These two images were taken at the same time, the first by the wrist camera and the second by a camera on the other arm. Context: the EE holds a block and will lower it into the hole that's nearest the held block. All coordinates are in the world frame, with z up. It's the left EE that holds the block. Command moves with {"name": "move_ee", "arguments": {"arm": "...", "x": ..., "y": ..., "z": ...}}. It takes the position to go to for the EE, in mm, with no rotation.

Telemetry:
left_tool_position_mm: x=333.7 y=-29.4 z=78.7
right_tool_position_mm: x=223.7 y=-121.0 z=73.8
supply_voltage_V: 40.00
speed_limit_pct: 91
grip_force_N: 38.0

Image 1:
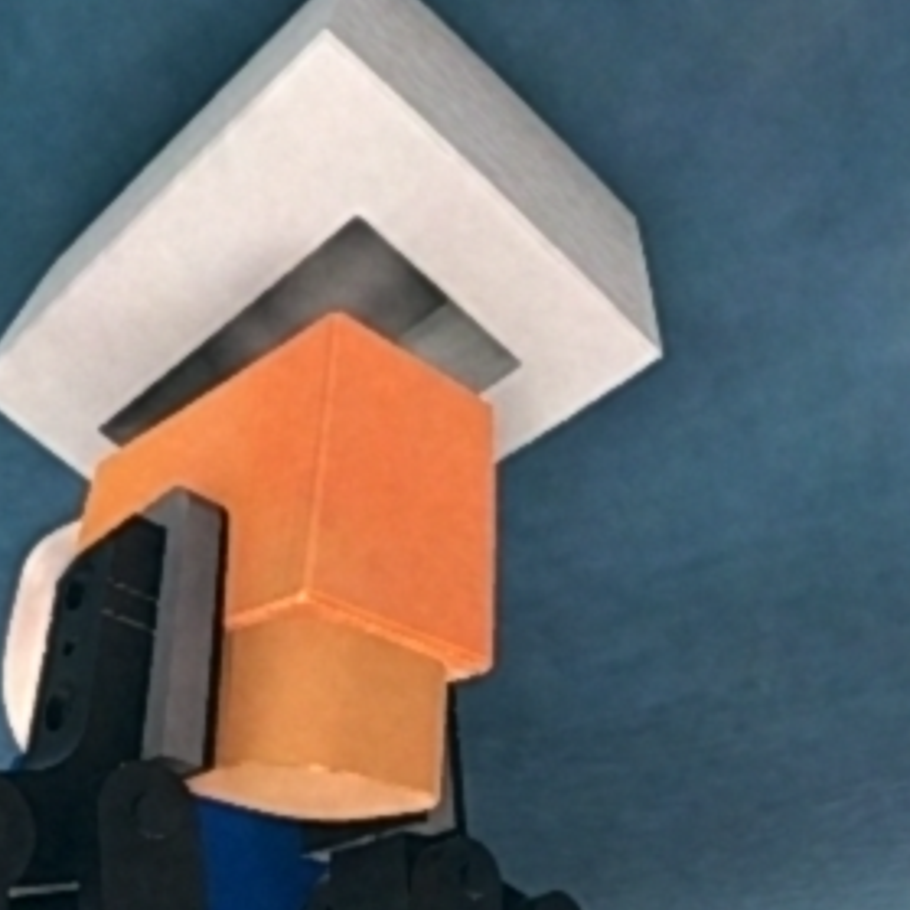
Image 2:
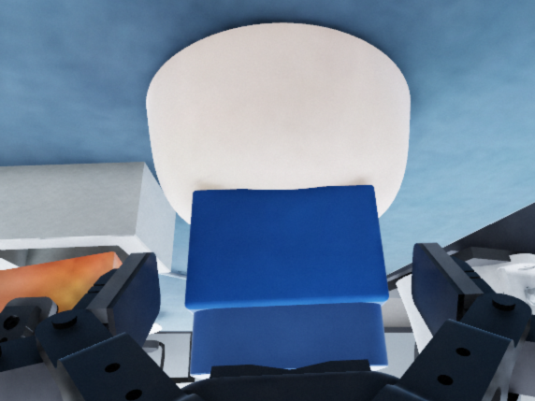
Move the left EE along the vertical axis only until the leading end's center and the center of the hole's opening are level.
{"name": "move_ee", "arguments": {"arm": "left", "x": 333.7, "y": -29.4, "z": 69.0}}
